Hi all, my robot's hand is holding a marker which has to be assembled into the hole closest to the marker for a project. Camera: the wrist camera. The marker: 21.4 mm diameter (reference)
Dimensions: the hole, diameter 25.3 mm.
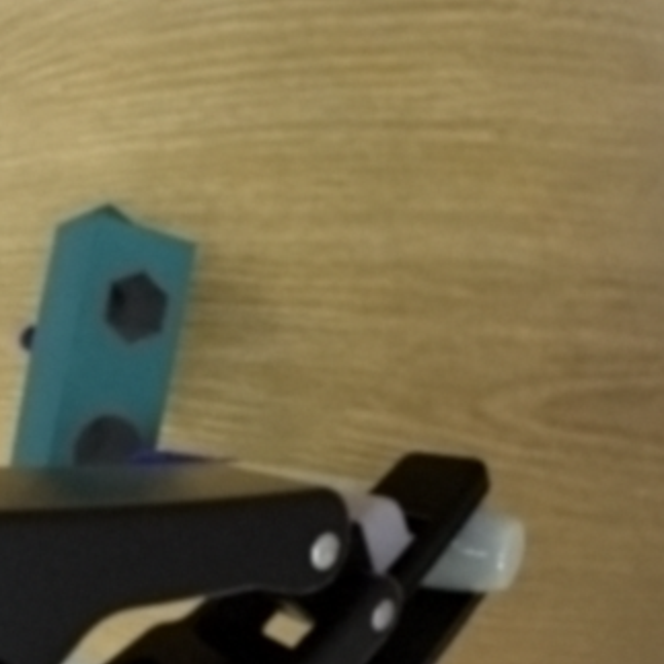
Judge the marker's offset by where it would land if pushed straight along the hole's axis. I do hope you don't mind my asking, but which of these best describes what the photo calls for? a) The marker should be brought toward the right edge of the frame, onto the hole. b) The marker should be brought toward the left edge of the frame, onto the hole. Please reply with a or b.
b
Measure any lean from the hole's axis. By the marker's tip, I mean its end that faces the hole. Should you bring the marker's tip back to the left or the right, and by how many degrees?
The right, 6.9°
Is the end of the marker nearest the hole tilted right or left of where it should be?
left
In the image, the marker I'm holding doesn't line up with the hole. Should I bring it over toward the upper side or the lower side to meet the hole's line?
upper
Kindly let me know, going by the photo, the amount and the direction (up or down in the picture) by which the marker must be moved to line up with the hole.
Up, 8.6 mm
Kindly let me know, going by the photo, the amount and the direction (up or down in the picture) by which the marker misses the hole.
Down, 8.6 mm
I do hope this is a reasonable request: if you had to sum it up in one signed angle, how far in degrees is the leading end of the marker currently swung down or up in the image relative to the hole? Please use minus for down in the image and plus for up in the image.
-6.5°
